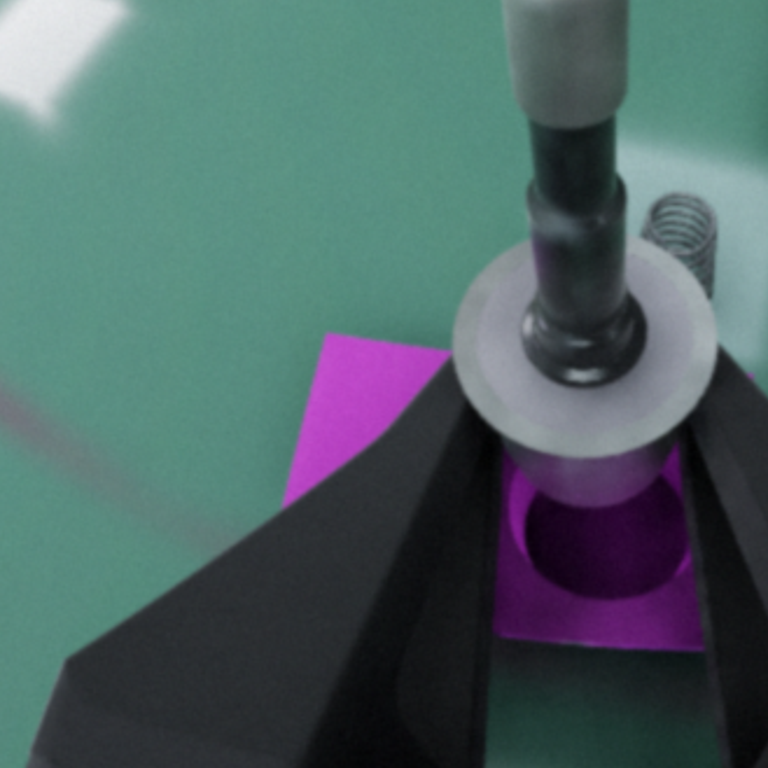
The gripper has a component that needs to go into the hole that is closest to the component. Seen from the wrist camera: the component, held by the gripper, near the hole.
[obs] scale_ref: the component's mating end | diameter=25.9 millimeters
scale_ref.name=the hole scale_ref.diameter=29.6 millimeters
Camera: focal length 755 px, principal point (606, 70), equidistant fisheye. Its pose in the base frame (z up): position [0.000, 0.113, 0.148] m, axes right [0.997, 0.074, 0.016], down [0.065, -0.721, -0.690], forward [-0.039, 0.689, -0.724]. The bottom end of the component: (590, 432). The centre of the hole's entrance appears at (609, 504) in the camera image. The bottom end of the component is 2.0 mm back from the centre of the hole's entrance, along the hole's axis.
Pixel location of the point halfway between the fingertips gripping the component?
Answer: (587, 356)
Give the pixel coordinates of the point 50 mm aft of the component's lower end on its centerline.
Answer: (579, 248)
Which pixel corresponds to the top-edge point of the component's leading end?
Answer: (591, 362)
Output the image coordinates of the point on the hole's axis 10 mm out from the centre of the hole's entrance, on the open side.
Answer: (610, 491)
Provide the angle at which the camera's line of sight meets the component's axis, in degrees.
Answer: 20.8°
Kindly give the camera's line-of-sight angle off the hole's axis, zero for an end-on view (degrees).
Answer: 10.7°
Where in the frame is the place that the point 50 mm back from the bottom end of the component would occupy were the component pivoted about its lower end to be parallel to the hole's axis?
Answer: (589, 285)
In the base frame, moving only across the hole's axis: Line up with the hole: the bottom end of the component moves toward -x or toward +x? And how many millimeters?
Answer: +x, 3.6 mm
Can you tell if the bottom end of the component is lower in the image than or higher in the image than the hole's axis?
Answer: Higher
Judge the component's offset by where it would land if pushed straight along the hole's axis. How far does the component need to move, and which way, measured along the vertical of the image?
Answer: 11.0 mm toward the bottom
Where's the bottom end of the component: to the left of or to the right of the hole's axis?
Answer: Left
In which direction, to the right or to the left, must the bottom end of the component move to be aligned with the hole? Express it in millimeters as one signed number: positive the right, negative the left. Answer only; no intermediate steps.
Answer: +2.8
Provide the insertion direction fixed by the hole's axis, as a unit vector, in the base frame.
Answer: [0.00, 0.00, -1.00]
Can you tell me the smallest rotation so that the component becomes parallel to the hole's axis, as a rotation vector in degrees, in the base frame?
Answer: [5, 2, 0]
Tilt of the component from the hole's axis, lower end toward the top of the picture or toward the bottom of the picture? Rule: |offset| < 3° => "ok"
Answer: Down
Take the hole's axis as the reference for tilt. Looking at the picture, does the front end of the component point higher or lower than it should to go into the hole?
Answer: lower
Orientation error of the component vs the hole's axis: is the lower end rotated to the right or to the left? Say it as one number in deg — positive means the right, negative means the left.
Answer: +1.2
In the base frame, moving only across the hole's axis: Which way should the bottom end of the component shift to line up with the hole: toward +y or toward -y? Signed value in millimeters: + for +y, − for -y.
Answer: -10.7
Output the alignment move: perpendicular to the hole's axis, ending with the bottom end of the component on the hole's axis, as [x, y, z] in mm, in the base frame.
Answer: [3.6, -10.7, 0.0]
